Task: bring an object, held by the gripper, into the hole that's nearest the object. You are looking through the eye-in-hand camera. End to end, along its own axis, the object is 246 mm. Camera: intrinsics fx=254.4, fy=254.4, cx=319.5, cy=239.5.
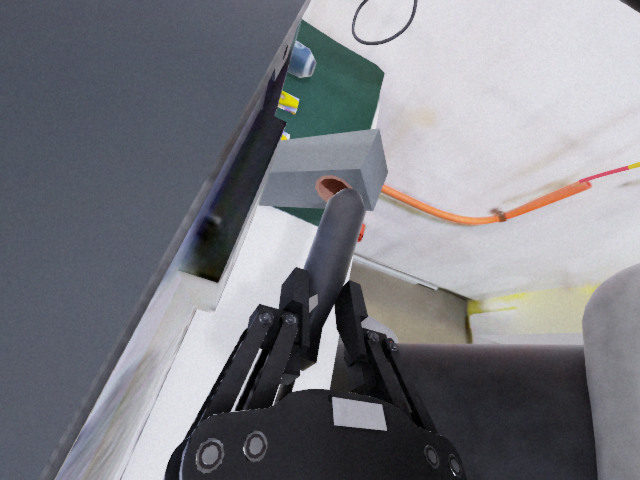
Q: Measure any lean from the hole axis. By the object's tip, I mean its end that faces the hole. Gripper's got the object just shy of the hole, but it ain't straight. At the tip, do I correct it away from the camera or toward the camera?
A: Away

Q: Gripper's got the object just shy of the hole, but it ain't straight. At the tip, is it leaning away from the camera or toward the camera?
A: Toward
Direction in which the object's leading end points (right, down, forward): [0.31, -0.85, 0.42]
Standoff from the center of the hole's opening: 14.4 mm
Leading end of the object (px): [350, 195]
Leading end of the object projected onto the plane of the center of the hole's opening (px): [357, 179]
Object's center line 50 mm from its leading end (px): [325, 270]

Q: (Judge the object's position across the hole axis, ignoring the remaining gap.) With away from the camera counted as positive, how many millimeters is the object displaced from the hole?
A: -20.3 mm

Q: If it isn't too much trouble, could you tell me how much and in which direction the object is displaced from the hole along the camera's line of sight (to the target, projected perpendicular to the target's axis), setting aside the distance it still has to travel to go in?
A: 20.3 mm toward the camera

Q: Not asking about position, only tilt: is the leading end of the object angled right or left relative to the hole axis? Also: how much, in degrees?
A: Left, 5°

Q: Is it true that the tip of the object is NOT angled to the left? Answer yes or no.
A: no
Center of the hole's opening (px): [334, 191]
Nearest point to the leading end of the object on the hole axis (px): [327, 206]
